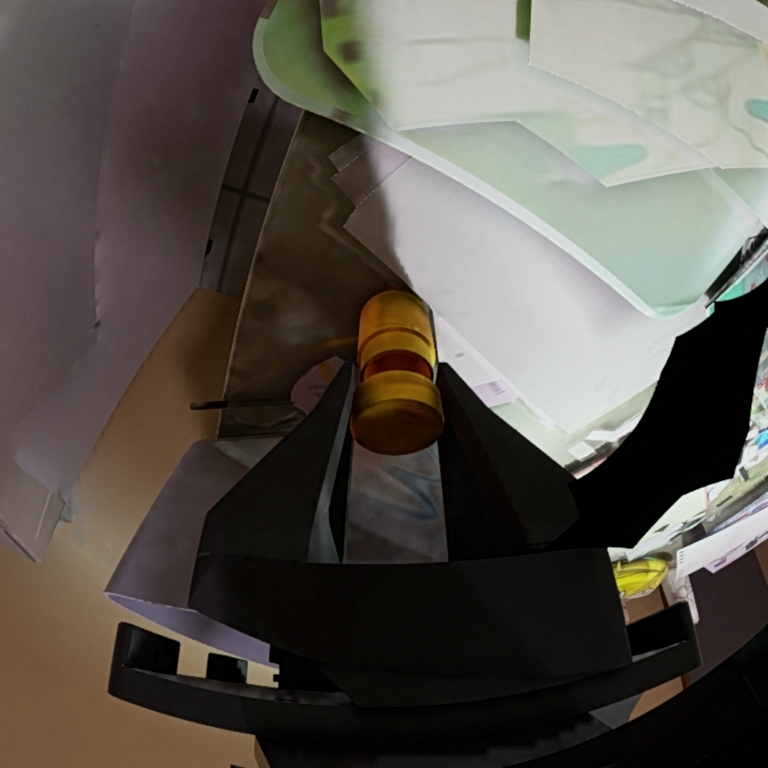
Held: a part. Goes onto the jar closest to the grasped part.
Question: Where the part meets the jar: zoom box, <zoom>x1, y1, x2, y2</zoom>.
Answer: <zoom>300, 330, 460, 490</zoom>
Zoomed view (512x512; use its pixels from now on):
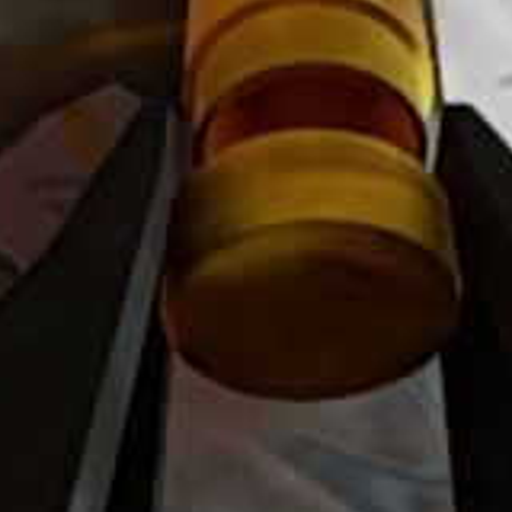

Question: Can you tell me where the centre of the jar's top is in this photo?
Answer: (311, 155)

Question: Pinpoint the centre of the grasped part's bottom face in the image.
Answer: (307, 233)

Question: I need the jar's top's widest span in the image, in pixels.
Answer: 236

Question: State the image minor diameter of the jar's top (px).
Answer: 176

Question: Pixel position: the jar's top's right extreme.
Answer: (430, 150)

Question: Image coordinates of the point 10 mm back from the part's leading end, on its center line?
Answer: (311, 312)

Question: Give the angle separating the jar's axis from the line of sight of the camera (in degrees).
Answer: 41.8

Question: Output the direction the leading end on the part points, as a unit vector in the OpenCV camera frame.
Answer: [-0.02, -0.71, 0.70]

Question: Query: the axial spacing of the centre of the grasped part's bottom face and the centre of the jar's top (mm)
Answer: 9

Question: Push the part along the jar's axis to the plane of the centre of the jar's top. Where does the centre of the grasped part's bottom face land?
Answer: (305, 173)

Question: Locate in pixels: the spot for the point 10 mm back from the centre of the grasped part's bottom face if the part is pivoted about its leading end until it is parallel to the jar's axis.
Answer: (310, 309)

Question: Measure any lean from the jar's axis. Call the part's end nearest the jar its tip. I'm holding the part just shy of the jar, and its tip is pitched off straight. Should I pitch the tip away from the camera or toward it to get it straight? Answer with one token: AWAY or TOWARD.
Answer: AWAY

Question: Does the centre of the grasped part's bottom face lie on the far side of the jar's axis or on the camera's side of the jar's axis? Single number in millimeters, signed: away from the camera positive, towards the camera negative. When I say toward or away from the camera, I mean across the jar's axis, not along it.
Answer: 3

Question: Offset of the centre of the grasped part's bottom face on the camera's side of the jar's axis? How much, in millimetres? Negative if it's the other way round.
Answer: -3

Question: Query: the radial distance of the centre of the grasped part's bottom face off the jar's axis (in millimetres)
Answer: 3
